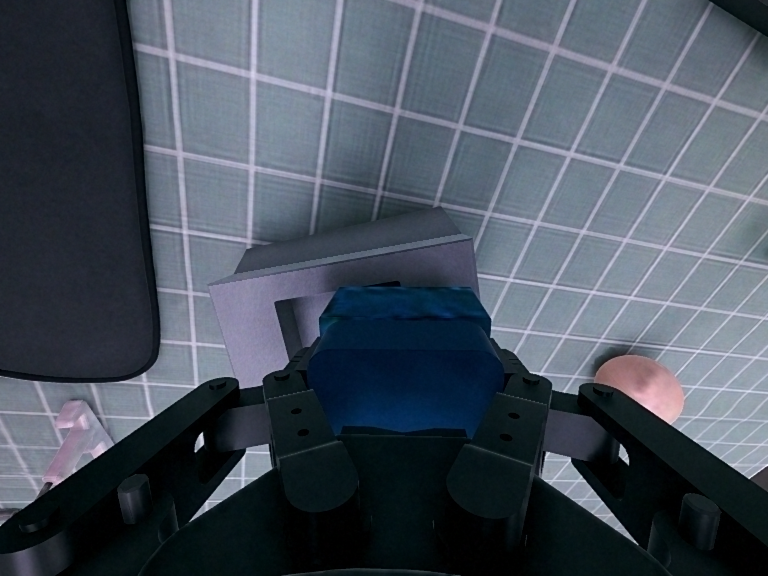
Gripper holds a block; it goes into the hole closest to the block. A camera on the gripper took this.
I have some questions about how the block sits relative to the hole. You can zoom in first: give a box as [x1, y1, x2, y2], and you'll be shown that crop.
[160, 60, 600, 500]
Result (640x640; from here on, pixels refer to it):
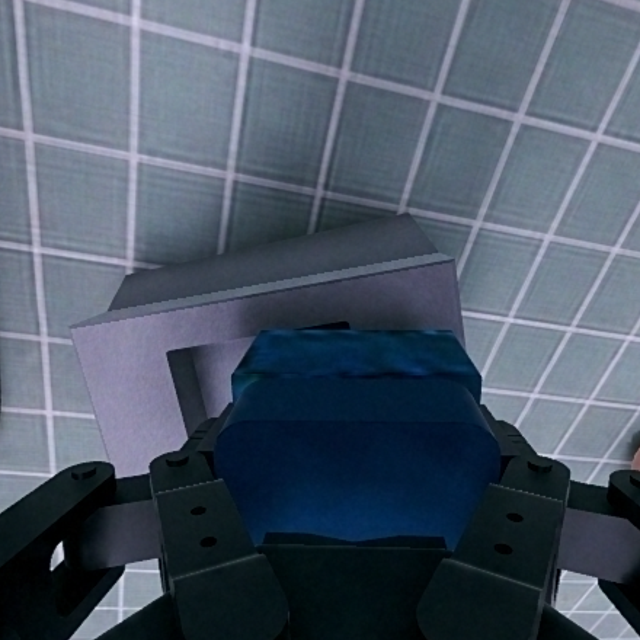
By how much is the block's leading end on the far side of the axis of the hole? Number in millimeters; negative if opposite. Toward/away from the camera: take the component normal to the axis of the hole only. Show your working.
Leading end at [354, 417], hole at [274, 422]
Gap along the axis ≈ 3.7 mm
Pushed straight in, it lands at [354, 413]
Its miss has a component of 22.7 px to the near side
Scale that way ≈ 2.66 px/mm
Offset = 22.7 / 2.66 = 8.5 mm
Answer: -8.5
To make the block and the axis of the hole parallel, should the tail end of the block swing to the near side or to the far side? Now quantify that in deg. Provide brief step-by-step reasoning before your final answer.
If it were straight, the block would be seen about 23° from end-on
It's seen about 27° from end-on
Its tail end leans 27 - 23 = 4° to the far side, so its leading end points to the near side
Answer: 4° to the near side
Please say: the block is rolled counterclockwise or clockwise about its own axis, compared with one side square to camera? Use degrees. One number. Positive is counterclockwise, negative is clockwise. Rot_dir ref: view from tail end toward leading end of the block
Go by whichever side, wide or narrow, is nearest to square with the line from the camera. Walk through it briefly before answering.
Across its leading end, its midline runs from [263, 416] to [448, 418]
Square to the camera, that would run from [263, 416] to [448, 418]
So it's rolled about 0°
Answer: 0
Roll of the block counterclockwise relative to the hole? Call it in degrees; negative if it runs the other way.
-9
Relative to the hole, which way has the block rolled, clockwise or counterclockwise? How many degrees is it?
9° clockwise
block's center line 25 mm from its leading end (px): [354, 457]
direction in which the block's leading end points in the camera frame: [0.06, -0.29, 0.95]
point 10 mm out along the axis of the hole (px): [269, 435]
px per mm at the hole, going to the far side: 2.6
